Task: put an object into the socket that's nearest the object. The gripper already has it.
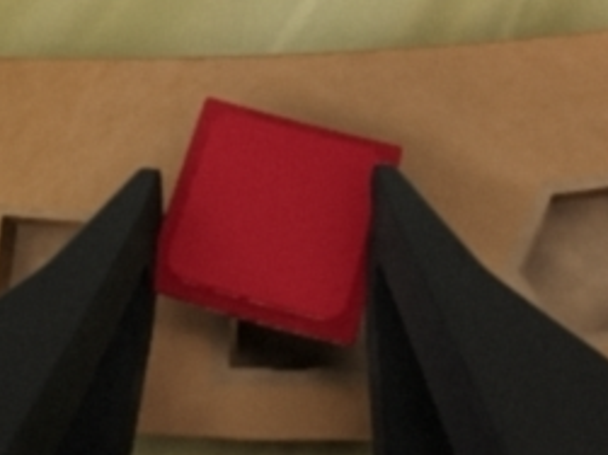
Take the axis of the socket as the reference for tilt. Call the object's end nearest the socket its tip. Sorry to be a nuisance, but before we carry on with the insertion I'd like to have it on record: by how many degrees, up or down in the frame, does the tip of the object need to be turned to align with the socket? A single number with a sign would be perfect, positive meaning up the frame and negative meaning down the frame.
-3°

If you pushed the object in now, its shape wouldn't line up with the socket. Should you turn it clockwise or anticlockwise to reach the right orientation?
Turn it anticlockwise.

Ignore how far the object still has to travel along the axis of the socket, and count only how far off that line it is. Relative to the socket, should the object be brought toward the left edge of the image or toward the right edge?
It should be brought toward the right edge.

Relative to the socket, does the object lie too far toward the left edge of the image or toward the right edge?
It lies too far toward the left edge.

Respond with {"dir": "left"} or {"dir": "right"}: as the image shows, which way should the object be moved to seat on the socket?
{"dir": "right"}

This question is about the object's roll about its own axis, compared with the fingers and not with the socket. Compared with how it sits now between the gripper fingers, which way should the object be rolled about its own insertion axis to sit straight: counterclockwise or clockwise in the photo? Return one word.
counterclockwise

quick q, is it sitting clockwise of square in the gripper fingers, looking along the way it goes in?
yes

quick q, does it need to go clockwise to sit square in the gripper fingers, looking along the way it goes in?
no

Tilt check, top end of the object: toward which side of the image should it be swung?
Left

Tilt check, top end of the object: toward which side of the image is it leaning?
Right

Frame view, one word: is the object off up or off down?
up
